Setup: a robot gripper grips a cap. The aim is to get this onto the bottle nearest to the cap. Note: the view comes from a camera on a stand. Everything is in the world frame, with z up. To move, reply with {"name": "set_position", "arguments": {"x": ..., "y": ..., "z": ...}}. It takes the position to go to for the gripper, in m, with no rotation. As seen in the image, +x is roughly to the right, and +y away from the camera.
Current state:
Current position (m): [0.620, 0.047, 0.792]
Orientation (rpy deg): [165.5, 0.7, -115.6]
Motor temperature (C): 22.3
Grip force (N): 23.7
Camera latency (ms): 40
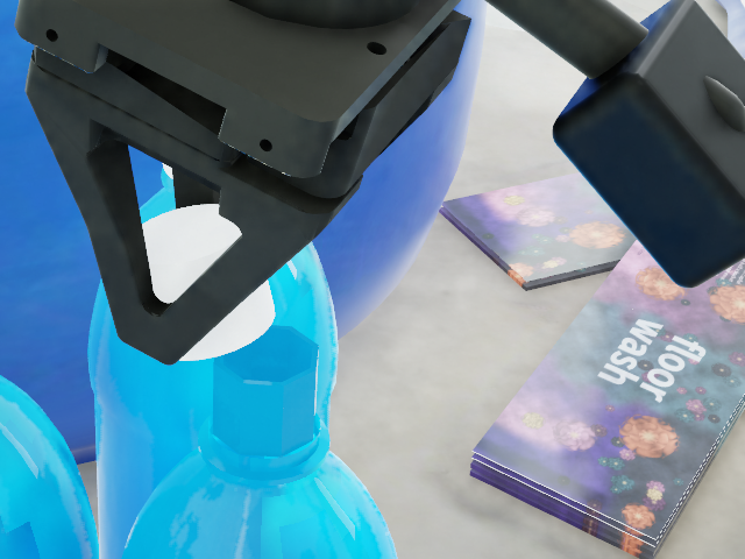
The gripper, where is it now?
[0.620, 0.047, 0.792]
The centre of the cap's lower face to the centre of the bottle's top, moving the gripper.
{"name": "set_position", "arguments": {"x": 0.633, "y": 0.045, "z": 0.785}}
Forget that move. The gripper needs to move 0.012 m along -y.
{"name": "set_position", "arguments": {"x": 0.620, "y": 0.035, "z": 0.792}}
